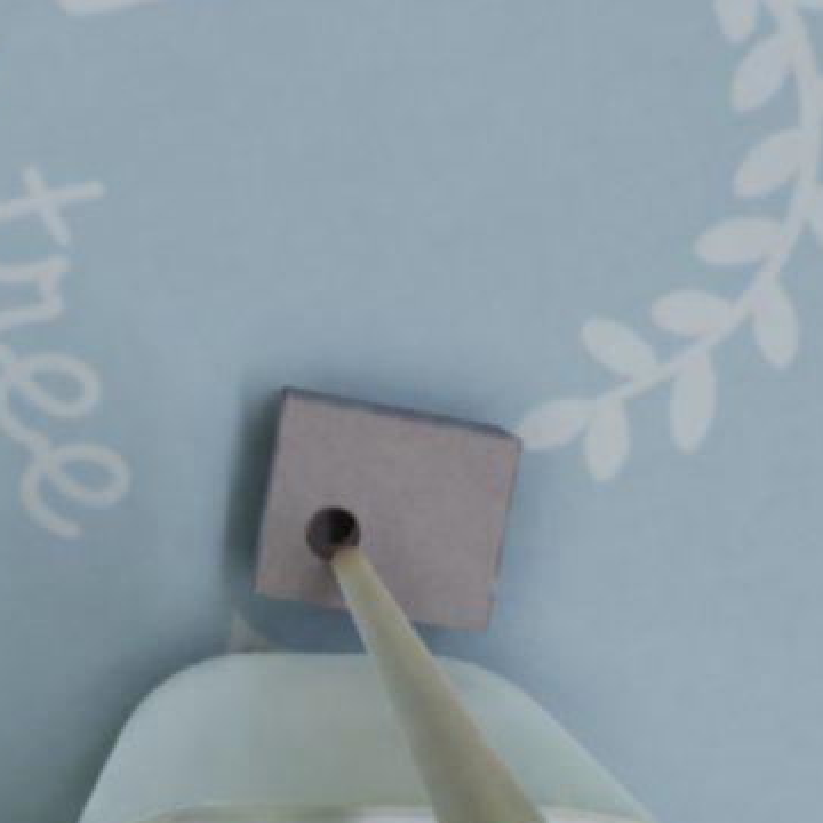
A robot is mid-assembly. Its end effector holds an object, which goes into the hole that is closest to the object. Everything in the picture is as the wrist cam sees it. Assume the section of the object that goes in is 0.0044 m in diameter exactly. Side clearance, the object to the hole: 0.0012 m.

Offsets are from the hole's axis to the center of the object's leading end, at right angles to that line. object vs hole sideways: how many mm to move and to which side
2 mm, left

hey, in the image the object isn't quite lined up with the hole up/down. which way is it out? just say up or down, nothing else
down

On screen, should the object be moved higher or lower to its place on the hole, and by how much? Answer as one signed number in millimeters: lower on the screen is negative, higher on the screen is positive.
+3 mm

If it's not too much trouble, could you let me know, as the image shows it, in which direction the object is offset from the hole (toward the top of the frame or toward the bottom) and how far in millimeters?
Toward the bottom of the frame, 3 mm

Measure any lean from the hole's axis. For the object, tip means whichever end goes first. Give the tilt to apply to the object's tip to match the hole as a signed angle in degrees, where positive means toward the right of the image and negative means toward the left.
+2°

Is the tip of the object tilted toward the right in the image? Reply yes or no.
no

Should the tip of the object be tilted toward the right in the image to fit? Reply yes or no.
yes
